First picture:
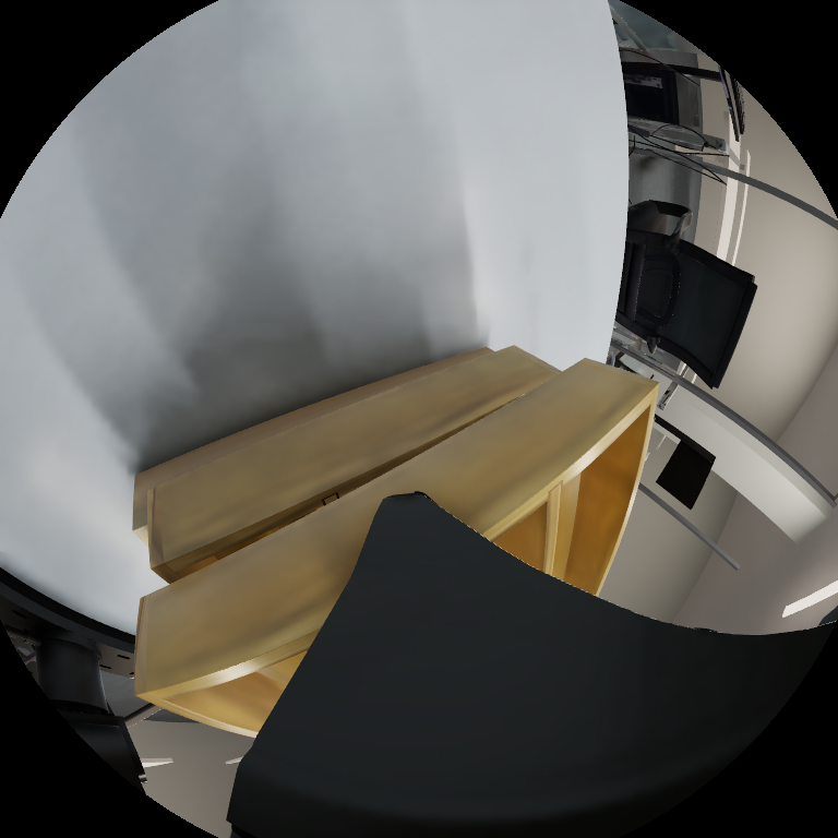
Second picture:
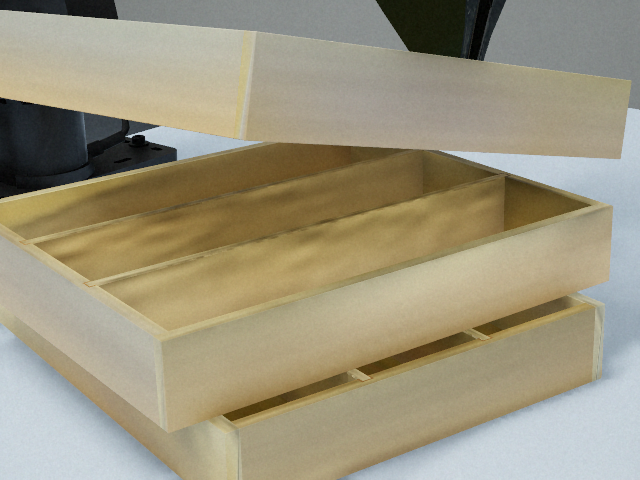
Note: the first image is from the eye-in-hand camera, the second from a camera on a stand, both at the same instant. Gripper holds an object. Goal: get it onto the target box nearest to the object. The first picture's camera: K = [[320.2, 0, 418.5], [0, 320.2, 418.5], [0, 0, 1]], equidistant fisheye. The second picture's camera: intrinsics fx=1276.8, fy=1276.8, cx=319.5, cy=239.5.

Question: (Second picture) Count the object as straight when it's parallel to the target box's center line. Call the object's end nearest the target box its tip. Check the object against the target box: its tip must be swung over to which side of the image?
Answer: Right
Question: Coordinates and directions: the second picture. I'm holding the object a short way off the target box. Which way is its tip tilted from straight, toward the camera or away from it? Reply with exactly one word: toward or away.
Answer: toward
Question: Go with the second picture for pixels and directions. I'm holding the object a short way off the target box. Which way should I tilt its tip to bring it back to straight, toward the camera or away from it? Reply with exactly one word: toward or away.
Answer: away
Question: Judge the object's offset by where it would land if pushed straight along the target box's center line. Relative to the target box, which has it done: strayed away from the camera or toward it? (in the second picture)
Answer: away
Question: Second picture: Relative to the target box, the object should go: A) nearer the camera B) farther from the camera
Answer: A
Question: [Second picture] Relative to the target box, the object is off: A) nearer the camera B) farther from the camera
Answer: B
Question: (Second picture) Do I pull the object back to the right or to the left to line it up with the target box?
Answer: left
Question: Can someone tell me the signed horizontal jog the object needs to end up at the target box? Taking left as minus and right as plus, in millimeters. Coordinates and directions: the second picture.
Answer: -10.3 mm
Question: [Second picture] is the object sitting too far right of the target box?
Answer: yes
